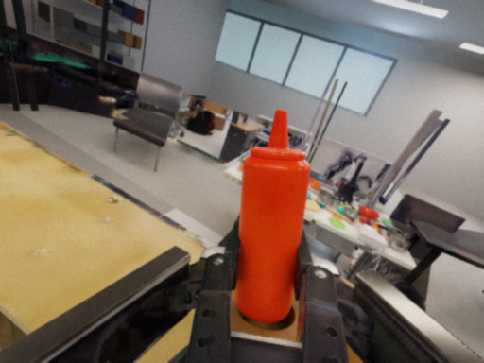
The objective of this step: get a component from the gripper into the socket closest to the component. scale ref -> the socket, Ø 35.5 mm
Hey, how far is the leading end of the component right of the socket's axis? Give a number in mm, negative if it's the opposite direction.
-2

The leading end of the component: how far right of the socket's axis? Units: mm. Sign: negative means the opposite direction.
-2
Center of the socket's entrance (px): (265, 308)
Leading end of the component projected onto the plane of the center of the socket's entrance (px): (261, 307)

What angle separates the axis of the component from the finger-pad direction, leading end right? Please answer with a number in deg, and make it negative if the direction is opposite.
0
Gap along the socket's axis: 4 mm

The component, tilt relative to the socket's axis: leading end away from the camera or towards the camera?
Away
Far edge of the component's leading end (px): (264, 283)
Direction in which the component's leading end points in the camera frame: [-0.06, 0.97, 0.23]
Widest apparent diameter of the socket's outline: 60 px
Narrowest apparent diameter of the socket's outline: 37 px
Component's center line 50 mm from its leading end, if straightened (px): (272, 221)

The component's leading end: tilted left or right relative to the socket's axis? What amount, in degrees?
Right, 1°
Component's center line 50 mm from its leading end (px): (270, 225)
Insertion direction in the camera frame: [-0.10, 0.99, 0.09]
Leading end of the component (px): (262, 301)
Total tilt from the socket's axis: 9°
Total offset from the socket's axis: 2 mm
